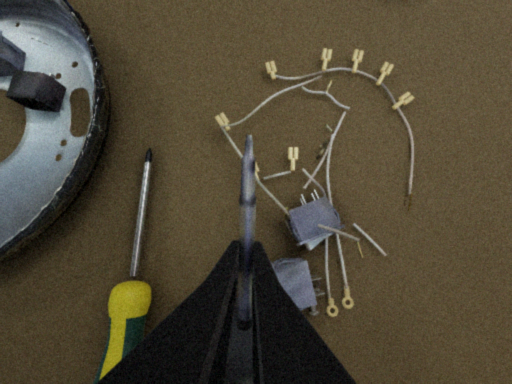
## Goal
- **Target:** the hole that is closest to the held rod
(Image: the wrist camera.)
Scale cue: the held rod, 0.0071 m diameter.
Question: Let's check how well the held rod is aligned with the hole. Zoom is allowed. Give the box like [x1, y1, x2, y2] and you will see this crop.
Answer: [190, 260, 290, 360]
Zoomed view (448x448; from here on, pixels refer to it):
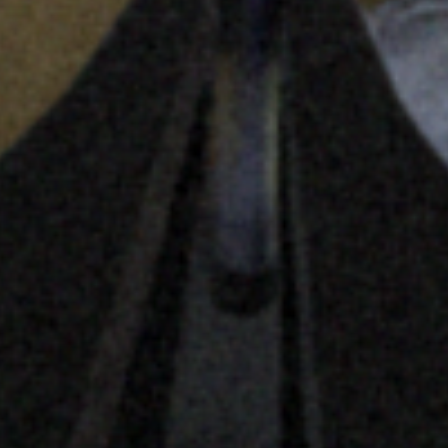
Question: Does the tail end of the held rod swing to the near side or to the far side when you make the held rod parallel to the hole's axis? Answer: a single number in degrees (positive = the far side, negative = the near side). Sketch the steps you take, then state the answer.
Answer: Leading end at [246, 250]
30 mm back along its center line: [250, 51]
If it were straight, that would be at [221, 48]
The difference has a component of 6.8 px to the near side
At about 6.55 px/mm, that's 6.8 / 6.55 = 1.0 mm
Its tail end leans asin(1.0 / 30) = 2° that way, so its leading end points to the far side
=> 2
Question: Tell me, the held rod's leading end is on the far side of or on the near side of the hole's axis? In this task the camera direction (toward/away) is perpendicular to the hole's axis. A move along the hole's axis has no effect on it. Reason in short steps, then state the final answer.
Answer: Leading end at [246, 250], hole at [243, 283]
Gap along the axis ≈ 2.0 mm
Pushed straight in, it lands at [247, 262]
Its miss has a component of 19.9 px to the far side
Scale that way ≈ 7.57 px/mm
Offset = 19.9 / 7.57 = 2.6 mm
=> Far side
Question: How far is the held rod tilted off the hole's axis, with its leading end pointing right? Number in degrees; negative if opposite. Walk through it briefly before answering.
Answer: Leading end at [246, 250]
30 mm back along its center line: [250, 51]
If it were straight, that would be at [221, 48]
The difference has a component of 28.6 px right
At about 9.53 px/mm, that's 28.6 / 9.53 = 3.0 mm
Its tail end leans asin(3.0 / 30) = 6° that way, so its leading end points left
=> -6
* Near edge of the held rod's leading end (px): [249, 278]
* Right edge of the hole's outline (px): [279, 276]
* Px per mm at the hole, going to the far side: 7.7
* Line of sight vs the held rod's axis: 38°
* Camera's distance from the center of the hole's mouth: 14.1 cm
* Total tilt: 6°
